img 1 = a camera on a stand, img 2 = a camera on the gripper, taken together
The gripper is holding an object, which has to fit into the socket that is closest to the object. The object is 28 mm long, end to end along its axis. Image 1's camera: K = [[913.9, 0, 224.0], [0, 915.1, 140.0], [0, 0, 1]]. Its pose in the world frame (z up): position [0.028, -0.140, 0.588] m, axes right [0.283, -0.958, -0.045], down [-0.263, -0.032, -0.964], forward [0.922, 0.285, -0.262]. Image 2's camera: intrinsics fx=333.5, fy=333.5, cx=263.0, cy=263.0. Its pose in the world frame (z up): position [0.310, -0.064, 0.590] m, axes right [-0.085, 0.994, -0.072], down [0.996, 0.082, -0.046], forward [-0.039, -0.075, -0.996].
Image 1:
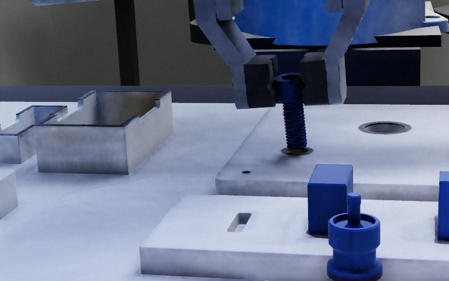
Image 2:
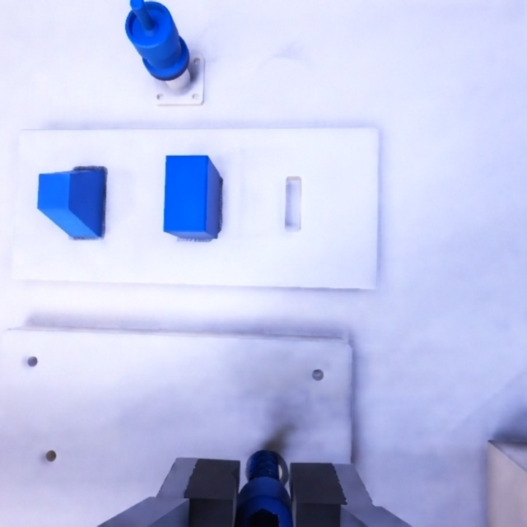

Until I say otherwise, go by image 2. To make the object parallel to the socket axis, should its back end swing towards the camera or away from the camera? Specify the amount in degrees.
Away, 5°

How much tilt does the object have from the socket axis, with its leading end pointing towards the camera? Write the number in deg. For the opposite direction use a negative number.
-5

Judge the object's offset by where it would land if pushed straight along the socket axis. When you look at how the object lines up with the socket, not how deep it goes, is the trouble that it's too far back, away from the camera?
No

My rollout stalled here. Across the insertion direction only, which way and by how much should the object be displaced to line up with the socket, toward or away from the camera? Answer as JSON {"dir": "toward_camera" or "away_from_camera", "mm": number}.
{"dir": "away_from_camera", "mm": 4}

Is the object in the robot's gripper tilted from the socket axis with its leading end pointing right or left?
Left

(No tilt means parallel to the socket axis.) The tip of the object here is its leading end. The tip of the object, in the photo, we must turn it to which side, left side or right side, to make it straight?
right

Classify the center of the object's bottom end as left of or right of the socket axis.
Left

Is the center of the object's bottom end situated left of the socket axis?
Yes
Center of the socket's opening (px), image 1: (297, 150)
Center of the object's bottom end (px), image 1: (297, 146)
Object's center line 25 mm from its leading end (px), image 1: (290, 84)
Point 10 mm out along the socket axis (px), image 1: (296, 126)
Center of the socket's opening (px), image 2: (267, 472)
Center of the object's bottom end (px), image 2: (264, 464)
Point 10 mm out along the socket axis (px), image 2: (264, 494)
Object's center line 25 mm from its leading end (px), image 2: (263, 518)
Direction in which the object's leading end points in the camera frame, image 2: [0.01, 0.13, 0.99]
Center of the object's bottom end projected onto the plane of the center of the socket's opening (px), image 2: (265, 458)
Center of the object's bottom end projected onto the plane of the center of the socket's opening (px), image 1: (297, 153)

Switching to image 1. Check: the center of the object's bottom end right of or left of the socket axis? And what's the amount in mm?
0 mm
